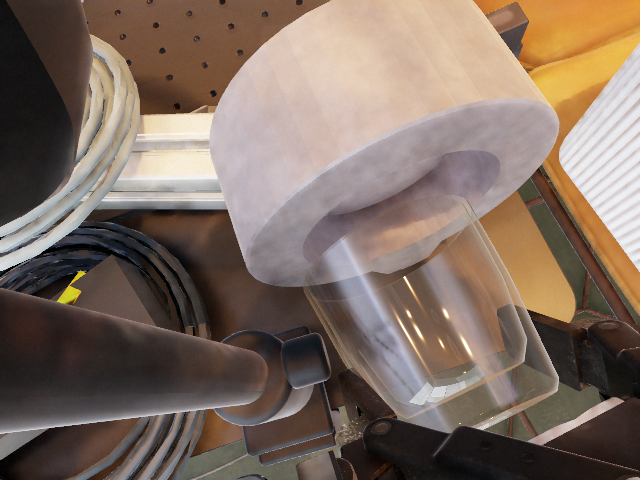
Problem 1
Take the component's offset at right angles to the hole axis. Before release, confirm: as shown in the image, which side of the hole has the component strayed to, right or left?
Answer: Left

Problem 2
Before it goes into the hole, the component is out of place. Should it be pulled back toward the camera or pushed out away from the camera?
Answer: Pulled back

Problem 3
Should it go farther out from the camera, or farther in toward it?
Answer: Farther in toward the camera, 20.5 mm.

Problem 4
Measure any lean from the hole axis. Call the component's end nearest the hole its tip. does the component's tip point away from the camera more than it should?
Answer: yes

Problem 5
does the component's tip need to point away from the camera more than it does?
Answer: no

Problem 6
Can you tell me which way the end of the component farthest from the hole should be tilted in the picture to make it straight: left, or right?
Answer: Left

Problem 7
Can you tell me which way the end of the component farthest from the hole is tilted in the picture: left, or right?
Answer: Right

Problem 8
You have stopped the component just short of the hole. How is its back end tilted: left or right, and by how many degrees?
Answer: Right, 4°
